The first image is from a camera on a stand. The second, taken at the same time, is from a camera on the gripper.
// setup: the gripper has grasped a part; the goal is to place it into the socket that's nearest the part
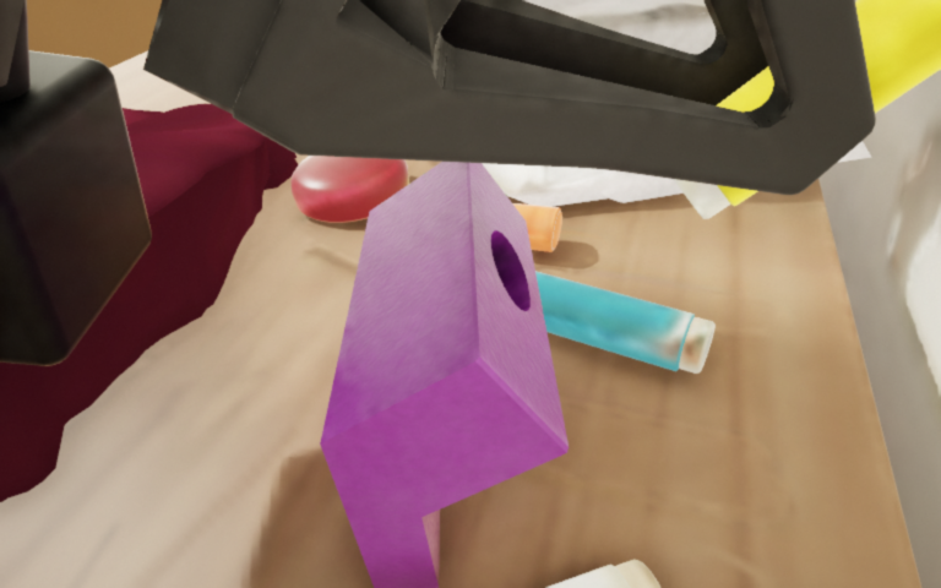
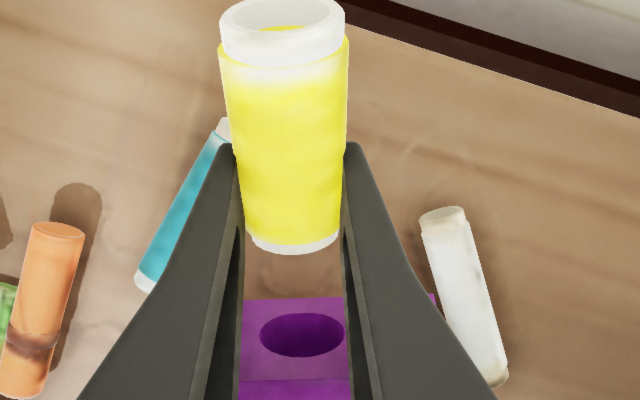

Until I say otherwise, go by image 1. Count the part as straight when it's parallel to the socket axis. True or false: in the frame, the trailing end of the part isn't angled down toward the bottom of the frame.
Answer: True
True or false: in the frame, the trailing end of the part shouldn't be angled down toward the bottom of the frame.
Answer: False
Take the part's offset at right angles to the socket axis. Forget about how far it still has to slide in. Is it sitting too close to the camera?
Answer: No
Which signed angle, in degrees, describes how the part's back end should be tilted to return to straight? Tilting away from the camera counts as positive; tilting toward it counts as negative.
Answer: +5°
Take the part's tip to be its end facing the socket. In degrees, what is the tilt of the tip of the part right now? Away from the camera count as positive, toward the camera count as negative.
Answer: +5°
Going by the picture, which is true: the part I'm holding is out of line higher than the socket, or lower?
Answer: lower
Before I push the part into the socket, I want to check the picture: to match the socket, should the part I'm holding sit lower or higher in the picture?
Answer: higher
